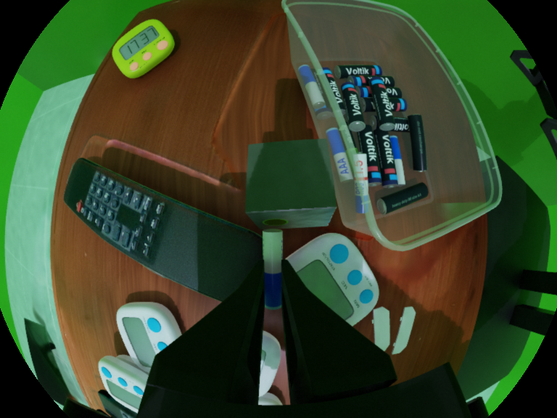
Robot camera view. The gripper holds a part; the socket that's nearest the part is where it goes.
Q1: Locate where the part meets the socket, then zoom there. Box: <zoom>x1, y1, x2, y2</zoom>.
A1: <zoom>230, 190, 350, 310</zoom>
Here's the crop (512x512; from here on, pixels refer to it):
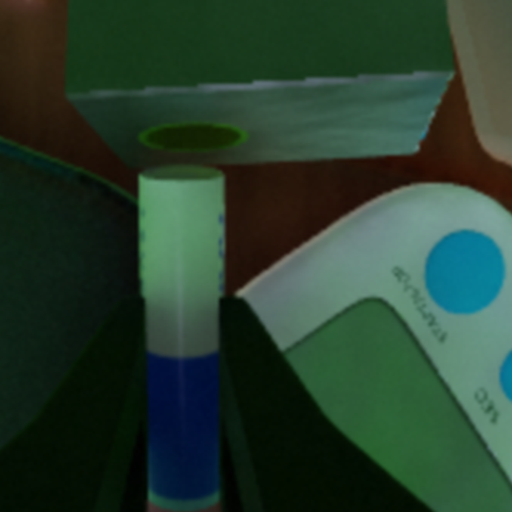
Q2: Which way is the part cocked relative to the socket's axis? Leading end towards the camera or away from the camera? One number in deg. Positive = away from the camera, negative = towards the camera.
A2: -21
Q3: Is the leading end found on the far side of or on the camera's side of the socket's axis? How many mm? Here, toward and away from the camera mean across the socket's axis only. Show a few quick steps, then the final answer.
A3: Leading end at [181, 170], socket at [193, 137]
Gap along the axis ≈ 3.6 mm
Pushed straight in, it lands at [180, 142]
Its miss has a component of 3.9 px away from the camera
Scale that way ≈ 2.12 px/mm
Offset = 3.9 / 2.12 = 1.8 mm
Final answer: 1.8 mm to the far side
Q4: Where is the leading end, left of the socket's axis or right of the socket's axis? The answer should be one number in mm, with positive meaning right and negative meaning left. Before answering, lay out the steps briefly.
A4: Leading end at [181, 170], socket at [193, 137]
Gap along the axis ≈ 3.6 mm
Pushed straight in, it lands at [180, 142]
Its miss has a component of 12.5 px left
Scale that way ≈ 8.21 px/mm
Offset = 12.5 / 8.21 = 1.5 mm
Final answer: -1.5
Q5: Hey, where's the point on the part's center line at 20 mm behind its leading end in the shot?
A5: [182, 327]
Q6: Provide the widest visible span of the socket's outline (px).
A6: 96
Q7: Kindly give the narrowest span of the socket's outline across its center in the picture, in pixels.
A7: 25
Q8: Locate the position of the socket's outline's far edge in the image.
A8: [193, 149]
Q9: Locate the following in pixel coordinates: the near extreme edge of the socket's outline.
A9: [193, 124]
